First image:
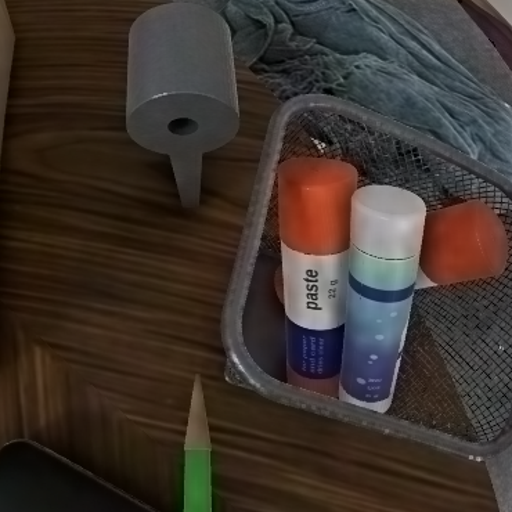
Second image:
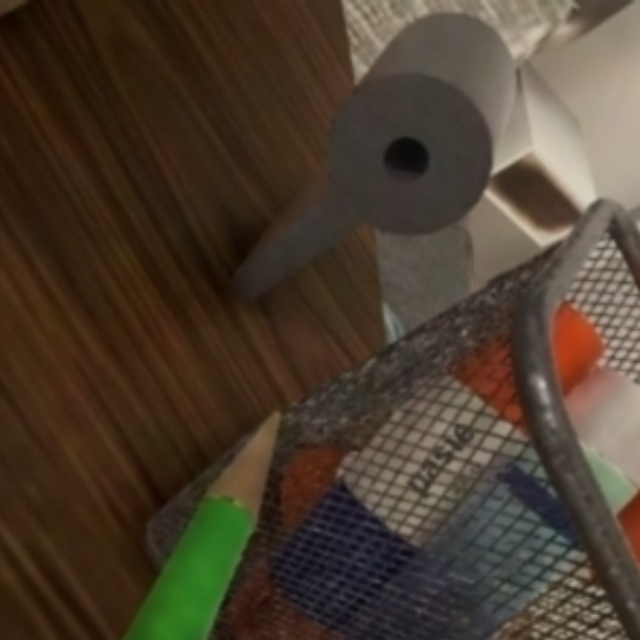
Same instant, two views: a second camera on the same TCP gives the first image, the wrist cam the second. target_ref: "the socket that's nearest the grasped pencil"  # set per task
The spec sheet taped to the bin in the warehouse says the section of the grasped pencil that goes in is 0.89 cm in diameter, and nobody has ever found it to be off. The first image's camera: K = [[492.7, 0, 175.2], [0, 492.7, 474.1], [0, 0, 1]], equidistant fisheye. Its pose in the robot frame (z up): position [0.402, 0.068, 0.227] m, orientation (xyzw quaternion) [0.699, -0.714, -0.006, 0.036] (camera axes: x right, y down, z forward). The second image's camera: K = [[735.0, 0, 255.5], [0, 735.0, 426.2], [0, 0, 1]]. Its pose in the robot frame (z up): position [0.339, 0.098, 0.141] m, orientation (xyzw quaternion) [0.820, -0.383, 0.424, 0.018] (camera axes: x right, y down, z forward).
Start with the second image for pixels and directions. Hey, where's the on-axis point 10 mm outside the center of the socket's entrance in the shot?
(397, 176)
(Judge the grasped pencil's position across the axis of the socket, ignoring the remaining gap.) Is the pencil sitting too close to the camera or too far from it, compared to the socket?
Too far
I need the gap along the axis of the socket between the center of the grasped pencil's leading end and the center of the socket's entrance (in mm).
96
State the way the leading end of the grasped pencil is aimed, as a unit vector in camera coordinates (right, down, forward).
[0.32, -0.61, 0.73]
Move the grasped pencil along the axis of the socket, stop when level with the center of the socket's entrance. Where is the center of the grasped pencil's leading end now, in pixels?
(399, 177)
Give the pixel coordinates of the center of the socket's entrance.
(406, 160)
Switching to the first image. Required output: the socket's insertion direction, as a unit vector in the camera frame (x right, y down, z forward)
[-0.02, -1.00, -0.06]
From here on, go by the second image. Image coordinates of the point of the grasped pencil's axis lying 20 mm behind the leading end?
(237, 494)
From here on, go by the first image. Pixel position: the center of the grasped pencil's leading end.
(197, 374)
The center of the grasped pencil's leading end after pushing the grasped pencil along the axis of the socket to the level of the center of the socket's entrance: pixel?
(190, 132)
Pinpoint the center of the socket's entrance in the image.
(183, 126)
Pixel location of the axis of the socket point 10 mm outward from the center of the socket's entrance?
(183, 147)
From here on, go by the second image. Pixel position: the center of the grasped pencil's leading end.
(277, 413)
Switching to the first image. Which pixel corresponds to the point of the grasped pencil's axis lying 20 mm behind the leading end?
(197, 434)
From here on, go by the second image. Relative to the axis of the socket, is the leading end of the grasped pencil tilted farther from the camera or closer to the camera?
Farther
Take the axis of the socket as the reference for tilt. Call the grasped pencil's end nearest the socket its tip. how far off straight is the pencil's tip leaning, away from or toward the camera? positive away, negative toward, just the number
+4°
